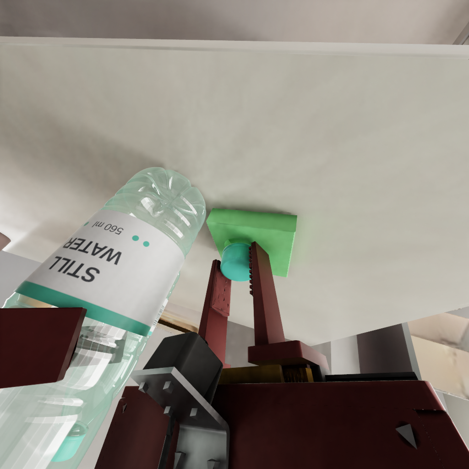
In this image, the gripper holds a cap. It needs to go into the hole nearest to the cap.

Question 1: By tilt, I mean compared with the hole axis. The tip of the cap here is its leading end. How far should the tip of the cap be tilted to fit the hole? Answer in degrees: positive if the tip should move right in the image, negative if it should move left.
+8°

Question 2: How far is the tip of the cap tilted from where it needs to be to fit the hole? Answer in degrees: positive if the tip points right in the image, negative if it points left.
-8°

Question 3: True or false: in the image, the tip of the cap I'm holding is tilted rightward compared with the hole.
False

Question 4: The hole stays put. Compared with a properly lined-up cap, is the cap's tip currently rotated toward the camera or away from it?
The tip is rotated 15° away from the camera.

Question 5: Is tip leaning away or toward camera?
away

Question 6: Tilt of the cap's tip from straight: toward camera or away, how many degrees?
Away, 15°
